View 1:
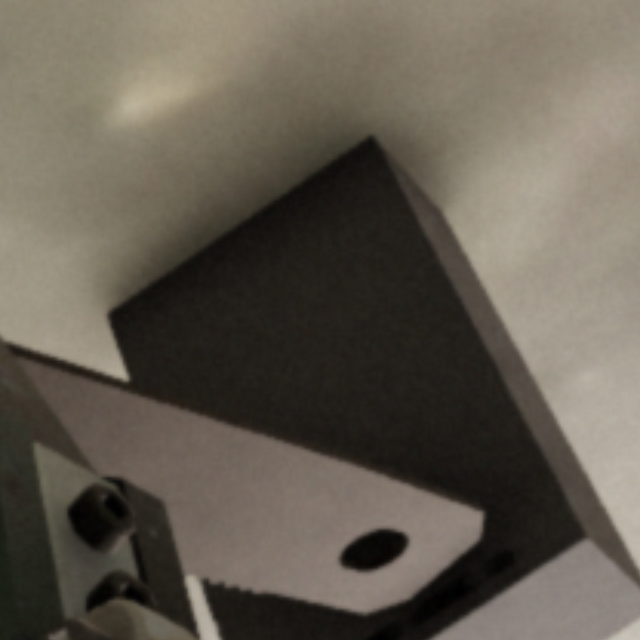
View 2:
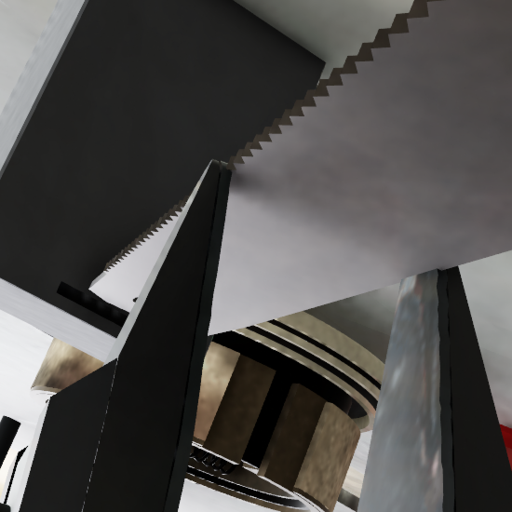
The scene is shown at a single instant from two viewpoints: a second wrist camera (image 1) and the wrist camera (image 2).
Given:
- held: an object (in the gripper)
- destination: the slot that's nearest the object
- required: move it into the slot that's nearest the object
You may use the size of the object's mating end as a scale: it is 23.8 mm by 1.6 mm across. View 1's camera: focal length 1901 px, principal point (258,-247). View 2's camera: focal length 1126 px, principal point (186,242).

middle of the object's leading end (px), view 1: (441,564)
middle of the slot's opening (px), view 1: (439,601)
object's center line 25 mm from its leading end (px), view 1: (337,535)
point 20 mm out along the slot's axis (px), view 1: (379,554)
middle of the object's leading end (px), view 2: (139,312)
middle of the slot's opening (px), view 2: (111,314)
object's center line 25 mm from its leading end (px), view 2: (165,299)
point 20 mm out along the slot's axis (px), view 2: (152,309)
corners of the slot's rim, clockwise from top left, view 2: (61,281), (164,335), (159,347), (56,292)
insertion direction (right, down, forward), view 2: [-0.43, 0.10, 0.89]
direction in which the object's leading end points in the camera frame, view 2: [-0.23, 0.15, 0.96]
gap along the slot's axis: 4.7 mm
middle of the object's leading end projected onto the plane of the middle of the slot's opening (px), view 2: (130,313)
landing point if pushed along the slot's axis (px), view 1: (454,575)
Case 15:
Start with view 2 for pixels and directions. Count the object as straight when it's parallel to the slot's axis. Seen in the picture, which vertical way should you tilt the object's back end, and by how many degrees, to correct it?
Down, 4°
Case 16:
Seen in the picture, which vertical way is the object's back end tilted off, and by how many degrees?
Up, 4°
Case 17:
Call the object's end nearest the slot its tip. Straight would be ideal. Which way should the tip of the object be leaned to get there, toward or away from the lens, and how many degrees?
Toward the lens, 12°
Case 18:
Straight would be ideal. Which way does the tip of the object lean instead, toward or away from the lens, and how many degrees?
Away from the lens, 12°
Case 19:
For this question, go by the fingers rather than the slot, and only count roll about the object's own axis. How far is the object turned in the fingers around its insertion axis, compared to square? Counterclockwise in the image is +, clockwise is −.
-7°
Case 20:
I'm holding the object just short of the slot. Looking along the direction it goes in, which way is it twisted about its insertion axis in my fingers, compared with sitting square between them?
Clockwise
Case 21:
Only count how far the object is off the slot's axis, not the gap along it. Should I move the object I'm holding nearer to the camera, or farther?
I should move it nearer.
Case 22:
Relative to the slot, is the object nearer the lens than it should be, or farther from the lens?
Farther
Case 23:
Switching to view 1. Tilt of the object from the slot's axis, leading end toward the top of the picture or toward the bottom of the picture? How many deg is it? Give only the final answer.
up, 8°
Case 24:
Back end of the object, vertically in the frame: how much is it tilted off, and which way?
8°, down
